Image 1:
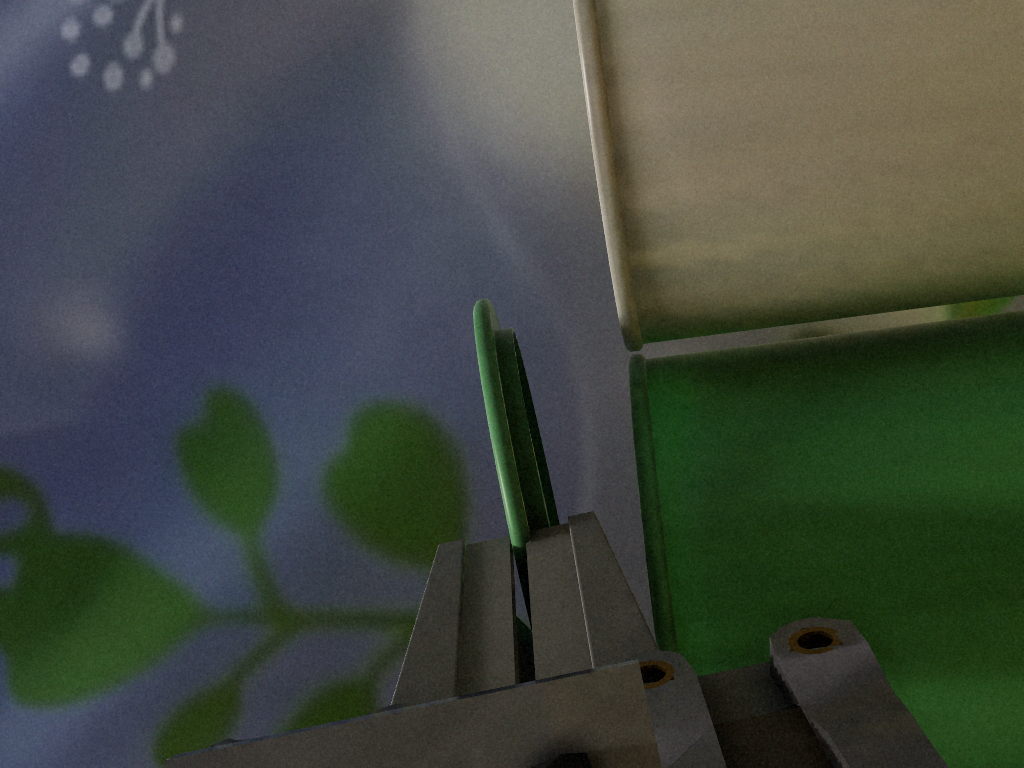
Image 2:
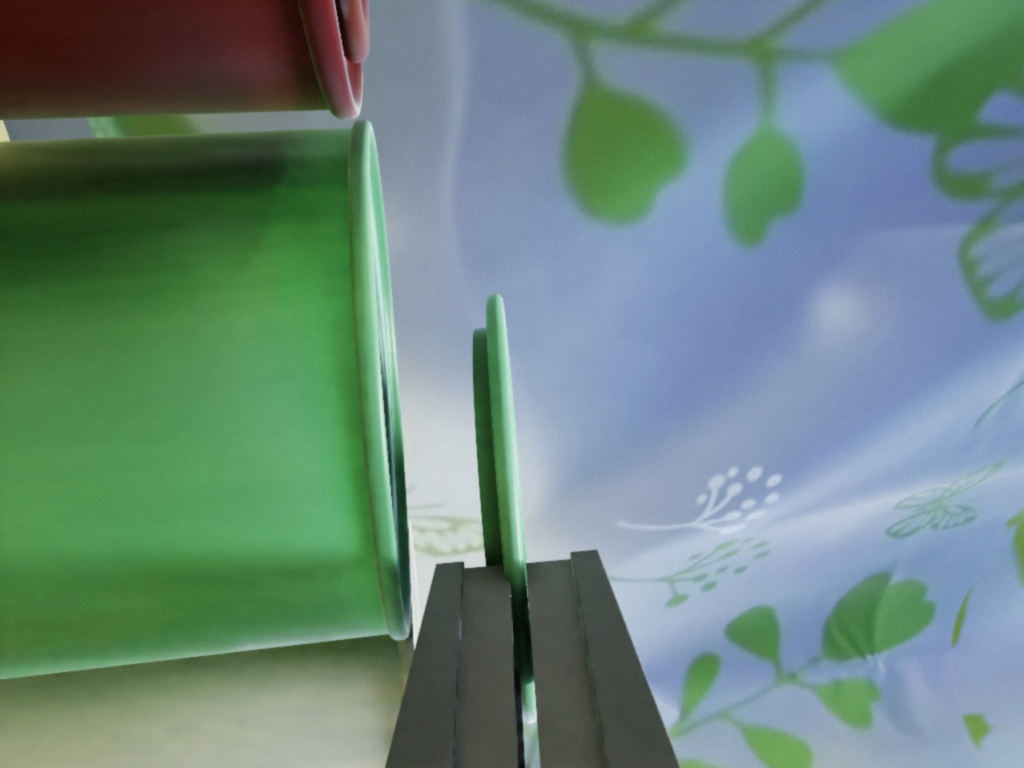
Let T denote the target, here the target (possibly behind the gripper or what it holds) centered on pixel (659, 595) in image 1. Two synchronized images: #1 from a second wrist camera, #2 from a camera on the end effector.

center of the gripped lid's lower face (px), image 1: (551, 507)
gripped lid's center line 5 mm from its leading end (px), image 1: (527, 512)
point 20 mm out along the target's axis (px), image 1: (566, 604)
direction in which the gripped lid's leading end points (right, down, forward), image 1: [0.98, -0.21, -0.04]
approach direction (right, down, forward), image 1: [0.98, -0.12, -0.13]
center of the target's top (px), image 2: (392, 380)
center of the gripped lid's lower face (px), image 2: (490, 502)
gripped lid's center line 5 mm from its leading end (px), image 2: (513, 500)
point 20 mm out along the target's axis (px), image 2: (487, 373)
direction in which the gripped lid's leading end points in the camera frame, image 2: [-1.00, 0.09, 0.01]
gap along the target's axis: 18.8 mm
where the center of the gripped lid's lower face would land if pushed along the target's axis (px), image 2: (402, 510)
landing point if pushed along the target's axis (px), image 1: (644, 496)
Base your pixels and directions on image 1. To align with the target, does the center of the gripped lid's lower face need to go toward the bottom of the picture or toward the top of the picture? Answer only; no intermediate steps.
down
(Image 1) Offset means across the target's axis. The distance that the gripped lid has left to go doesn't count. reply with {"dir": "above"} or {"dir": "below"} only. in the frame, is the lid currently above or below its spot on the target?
{"dir": "above"}
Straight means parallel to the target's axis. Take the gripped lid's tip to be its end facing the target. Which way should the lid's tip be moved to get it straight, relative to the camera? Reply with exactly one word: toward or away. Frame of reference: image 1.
toward
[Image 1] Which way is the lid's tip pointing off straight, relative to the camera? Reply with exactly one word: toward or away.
away
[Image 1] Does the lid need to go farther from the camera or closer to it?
Farther from the camera, by 18.6 mm.
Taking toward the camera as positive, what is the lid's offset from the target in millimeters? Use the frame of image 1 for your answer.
18.6 mm
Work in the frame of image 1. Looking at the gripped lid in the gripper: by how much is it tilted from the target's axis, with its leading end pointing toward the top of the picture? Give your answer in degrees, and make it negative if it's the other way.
6
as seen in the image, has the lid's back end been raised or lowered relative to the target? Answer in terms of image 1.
it's been lowered.
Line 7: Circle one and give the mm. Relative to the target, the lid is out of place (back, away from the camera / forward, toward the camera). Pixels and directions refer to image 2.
Back, away from the camera, 3.4 mm
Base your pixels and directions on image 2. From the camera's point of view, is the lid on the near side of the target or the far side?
The far side.
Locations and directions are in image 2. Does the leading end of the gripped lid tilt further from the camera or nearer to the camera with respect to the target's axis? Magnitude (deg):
further, 7 degrees
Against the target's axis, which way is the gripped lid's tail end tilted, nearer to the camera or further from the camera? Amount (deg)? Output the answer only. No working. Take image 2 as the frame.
nearer, 7 degrees
